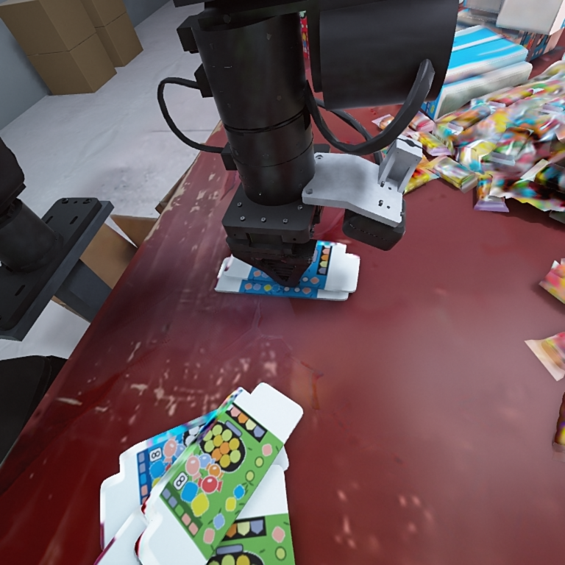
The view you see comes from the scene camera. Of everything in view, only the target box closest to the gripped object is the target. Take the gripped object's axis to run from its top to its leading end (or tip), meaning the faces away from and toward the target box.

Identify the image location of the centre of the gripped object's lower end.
(292, 261)
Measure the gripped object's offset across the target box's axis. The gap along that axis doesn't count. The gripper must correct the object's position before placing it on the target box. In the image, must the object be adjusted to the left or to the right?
To the left
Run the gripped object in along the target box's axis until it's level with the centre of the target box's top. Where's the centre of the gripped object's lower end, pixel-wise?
(292, 262)
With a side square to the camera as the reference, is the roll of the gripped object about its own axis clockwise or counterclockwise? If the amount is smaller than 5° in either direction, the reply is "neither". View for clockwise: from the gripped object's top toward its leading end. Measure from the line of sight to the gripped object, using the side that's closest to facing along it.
Clockwise
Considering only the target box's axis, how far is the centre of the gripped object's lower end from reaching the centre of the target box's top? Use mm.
1.0 mm
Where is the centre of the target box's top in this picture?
(282, 270)
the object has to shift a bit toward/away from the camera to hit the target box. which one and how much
toward, 7.7 mm
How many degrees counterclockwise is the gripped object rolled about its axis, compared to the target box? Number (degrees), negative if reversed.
-4
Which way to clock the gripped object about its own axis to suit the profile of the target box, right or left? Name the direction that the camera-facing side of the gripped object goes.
Right
